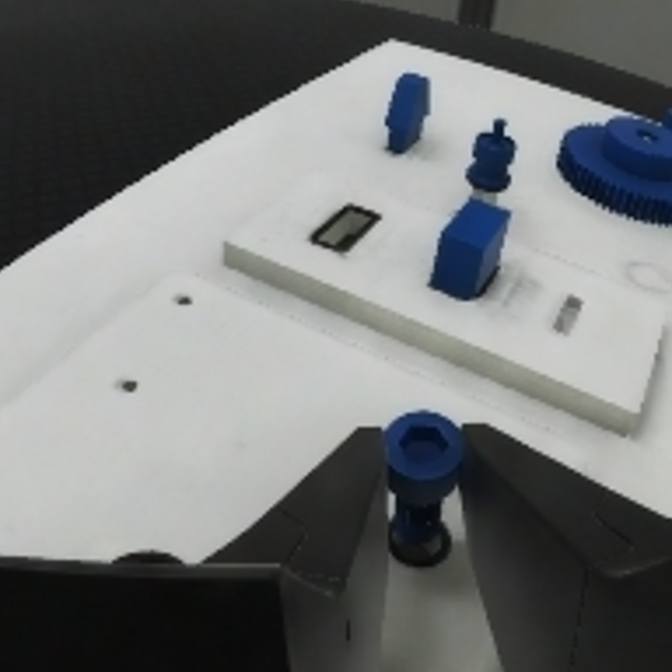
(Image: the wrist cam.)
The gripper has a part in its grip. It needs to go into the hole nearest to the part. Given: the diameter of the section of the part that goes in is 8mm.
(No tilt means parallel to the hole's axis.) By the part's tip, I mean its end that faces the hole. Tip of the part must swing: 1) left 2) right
1
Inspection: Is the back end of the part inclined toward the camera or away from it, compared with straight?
The back end is inclined 8° toward the camera.
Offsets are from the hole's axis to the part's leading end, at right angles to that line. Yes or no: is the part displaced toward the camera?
No
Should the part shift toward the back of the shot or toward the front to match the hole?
Toward the front
